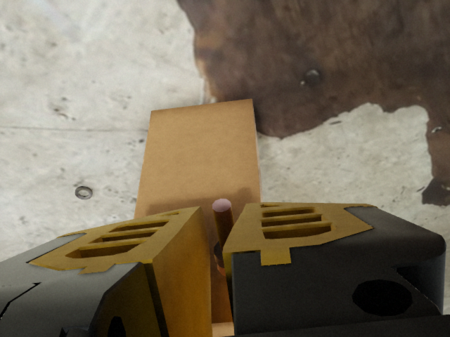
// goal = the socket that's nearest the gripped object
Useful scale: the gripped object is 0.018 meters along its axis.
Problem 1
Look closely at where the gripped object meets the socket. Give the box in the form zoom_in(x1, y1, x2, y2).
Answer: zoom_in(180, 180, 290, 290)
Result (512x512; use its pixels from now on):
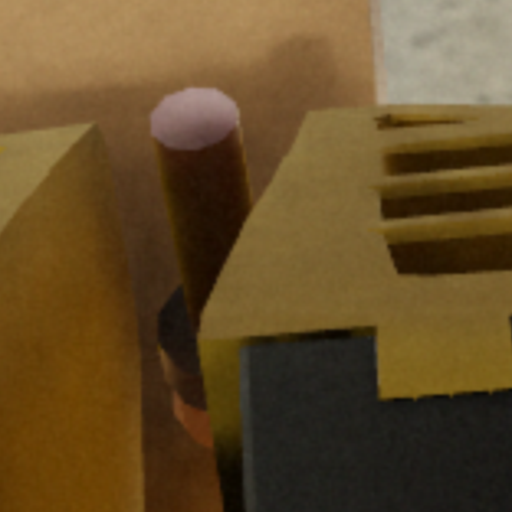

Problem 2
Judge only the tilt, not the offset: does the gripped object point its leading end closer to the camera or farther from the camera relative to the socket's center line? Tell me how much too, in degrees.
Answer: 3° closer
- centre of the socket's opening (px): x=254, y=386
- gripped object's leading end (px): x=238, y=357
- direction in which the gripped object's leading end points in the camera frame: [0.14, 0.76, 0.63]
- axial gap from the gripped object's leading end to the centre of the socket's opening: 2.7 mm
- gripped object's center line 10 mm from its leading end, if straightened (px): x=214, y=240
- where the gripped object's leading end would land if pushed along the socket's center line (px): x=245, y=386
